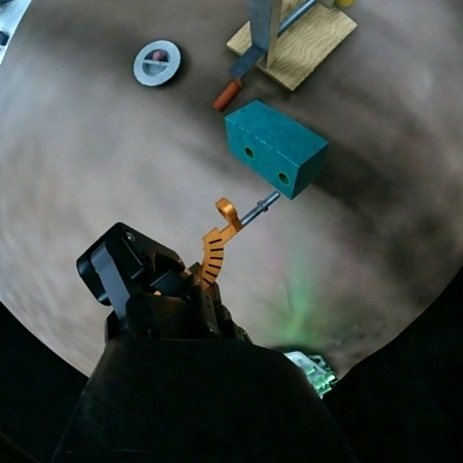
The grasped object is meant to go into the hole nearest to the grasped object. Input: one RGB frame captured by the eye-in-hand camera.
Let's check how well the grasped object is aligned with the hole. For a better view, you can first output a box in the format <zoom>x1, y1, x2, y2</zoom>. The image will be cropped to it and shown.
<zoom>220, 150, 320, 250</zoom>
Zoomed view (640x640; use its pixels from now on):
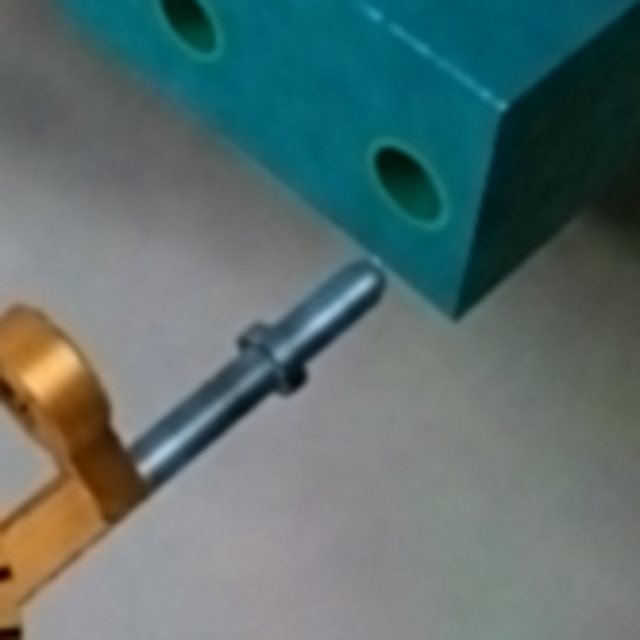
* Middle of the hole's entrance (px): [407, 184]
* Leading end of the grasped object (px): [375, 272]
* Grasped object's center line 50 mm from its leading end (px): [108, 497]
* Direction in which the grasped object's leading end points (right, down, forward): [0.76, -0.64, 0.15]
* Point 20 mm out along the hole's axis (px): [313, 260]
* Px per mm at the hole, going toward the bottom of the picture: 6.8
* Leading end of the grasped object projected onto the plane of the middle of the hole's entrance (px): [444, 215]
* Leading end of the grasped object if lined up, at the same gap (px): [338, 240]

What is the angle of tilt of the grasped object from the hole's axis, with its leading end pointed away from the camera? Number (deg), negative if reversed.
-3

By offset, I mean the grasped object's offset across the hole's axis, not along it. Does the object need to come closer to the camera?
No.

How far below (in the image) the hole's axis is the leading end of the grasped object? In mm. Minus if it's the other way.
6.8

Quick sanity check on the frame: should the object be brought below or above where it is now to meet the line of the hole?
Above
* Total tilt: 4 degrees
